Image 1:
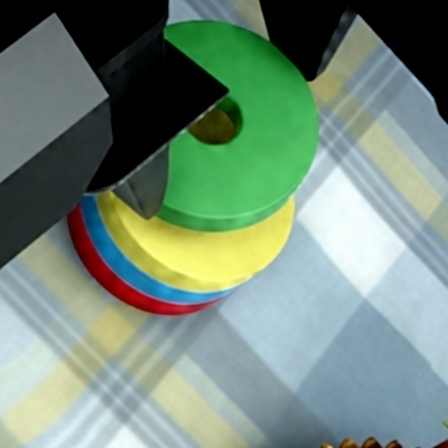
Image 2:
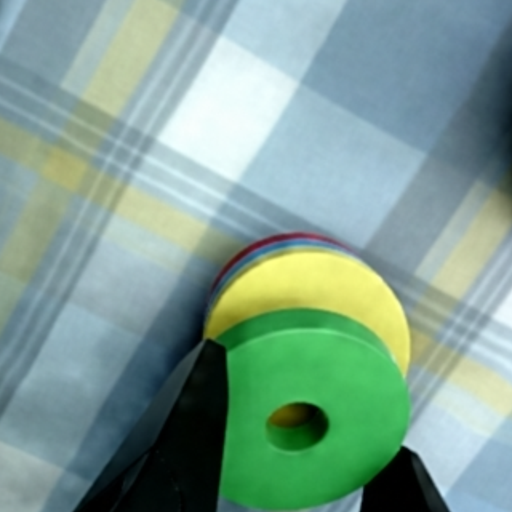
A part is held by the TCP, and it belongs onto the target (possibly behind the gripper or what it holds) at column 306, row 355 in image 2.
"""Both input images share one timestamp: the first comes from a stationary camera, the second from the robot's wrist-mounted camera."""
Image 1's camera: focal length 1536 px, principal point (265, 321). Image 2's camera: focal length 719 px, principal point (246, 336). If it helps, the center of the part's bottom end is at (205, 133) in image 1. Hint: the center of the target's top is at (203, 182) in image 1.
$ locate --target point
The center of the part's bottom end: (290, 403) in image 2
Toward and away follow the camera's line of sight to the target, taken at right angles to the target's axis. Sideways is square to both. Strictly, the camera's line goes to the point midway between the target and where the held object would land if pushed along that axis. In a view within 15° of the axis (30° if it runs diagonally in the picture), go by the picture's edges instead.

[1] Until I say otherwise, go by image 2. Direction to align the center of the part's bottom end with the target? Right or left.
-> Right
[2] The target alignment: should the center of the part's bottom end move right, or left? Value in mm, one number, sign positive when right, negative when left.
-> 5.8
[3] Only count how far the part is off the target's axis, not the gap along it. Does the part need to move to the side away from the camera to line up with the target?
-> No
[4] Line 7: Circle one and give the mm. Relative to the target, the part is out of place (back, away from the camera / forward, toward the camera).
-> Back, away from the camera, 4.4 mm
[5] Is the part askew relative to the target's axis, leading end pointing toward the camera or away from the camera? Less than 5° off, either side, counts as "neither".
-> Toward
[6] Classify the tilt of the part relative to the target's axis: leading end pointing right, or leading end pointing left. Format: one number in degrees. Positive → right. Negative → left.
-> 0.0
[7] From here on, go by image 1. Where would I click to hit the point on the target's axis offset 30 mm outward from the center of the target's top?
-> (269, 123)
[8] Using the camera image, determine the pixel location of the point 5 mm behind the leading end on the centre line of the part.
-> (210, 123)
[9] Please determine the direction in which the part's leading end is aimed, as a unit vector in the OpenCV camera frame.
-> [-0.21, 0.31, 0.93]
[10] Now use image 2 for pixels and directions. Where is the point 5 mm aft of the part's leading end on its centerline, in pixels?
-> (294, 418)
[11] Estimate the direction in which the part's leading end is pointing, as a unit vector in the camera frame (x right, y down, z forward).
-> [-0.10, -0.53, 0.84]
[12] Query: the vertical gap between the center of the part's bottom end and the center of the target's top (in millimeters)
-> 11.5 mm
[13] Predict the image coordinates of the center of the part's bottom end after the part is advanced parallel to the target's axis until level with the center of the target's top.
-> (285, 381)
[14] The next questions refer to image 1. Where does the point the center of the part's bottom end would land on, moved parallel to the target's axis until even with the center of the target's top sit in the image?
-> (182, 155)
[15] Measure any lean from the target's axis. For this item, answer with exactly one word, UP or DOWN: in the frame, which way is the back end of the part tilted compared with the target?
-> UP
